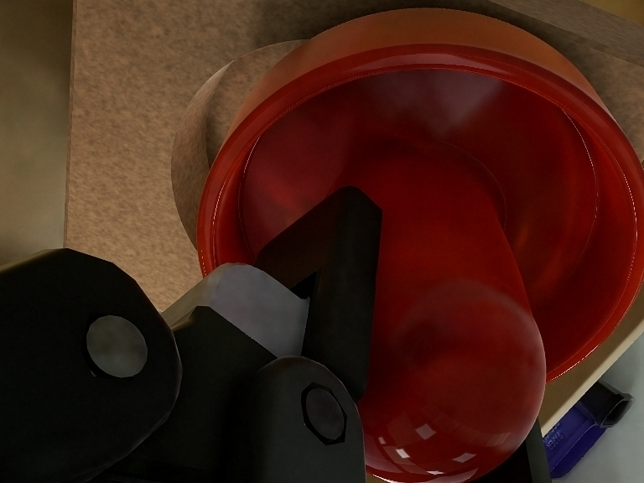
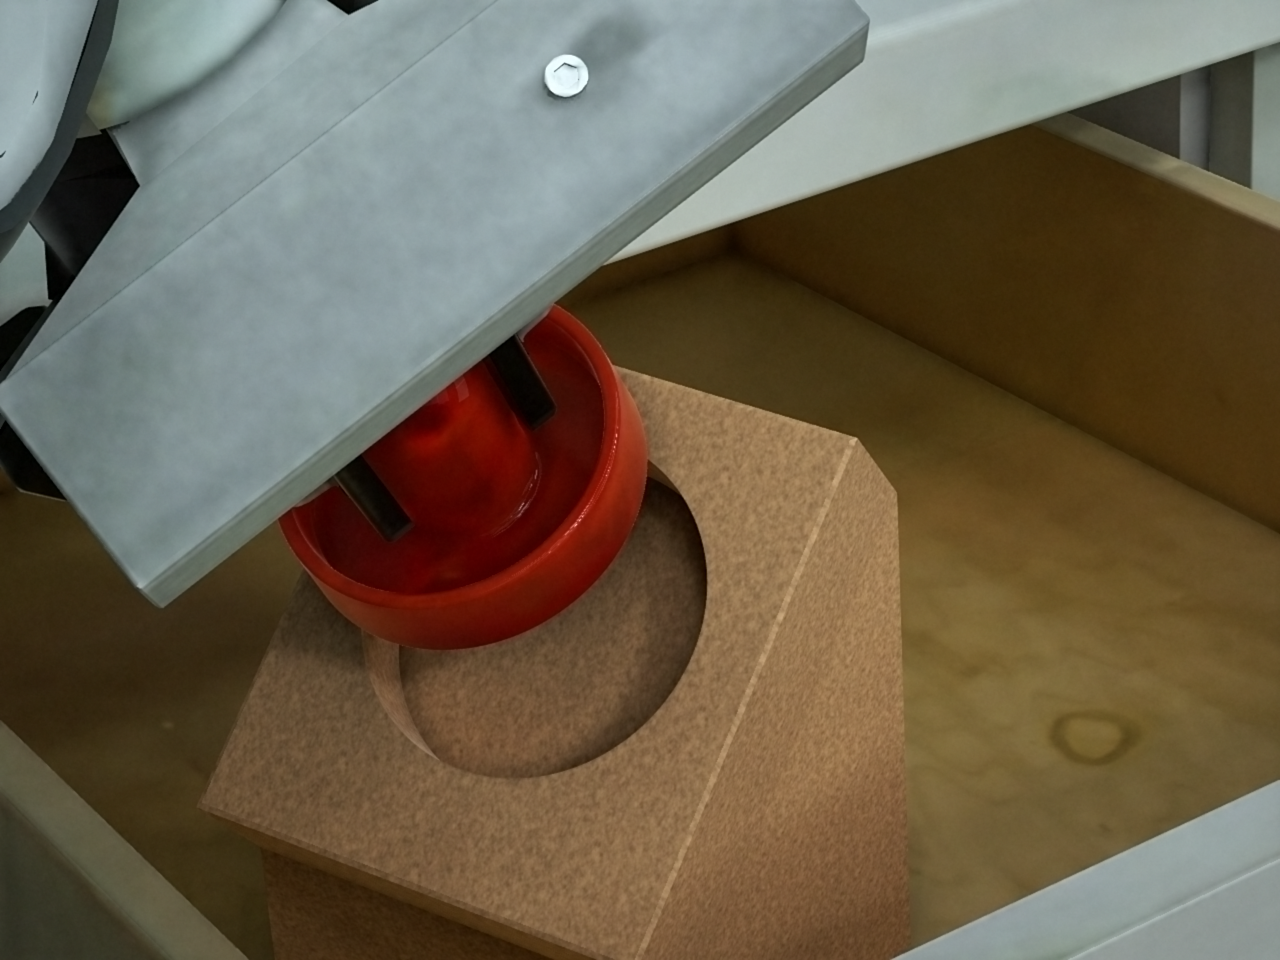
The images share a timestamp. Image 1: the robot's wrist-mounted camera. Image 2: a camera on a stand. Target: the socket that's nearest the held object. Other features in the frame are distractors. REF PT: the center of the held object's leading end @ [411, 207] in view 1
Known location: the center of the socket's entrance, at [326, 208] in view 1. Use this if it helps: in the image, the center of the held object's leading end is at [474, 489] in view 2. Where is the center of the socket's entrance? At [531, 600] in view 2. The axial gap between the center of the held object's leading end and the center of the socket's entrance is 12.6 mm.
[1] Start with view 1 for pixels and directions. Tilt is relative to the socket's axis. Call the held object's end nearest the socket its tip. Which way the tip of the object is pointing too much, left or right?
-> It points too much to the left.
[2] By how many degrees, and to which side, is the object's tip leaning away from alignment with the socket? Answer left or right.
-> 8 degrees, left
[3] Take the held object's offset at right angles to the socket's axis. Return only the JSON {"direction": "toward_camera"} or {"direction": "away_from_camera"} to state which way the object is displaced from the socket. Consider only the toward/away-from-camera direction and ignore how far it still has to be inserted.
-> {"direction": "toward_camera"}
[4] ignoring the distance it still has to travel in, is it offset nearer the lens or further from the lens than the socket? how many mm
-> nearer the lens, 15.1 mm
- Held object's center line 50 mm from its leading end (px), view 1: [422, 412]
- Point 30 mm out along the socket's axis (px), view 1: [290, 289]
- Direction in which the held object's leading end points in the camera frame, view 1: [0.09, -0.57, 0.82]
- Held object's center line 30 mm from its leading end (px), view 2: [425, 417]
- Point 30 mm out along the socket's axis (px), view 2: [480, 553]
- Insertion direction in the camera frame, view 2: [0.31, 0.35, 0.88]
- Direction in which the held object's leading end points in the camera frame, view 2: [0.28, 0.48, 0.83]
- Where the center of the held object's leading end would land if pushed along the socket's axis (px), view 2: [496, 510]
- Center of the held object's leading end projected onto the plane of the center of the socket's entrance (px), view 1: [418, 177]
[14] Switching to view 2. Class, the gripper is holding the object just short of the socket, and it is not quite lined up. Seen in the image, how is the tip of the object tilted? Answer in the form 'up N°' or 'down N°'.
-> down 8°
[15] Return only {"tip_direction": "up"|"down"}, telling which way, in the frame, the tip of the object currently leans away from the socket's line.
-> {"tip_direction": "down"}
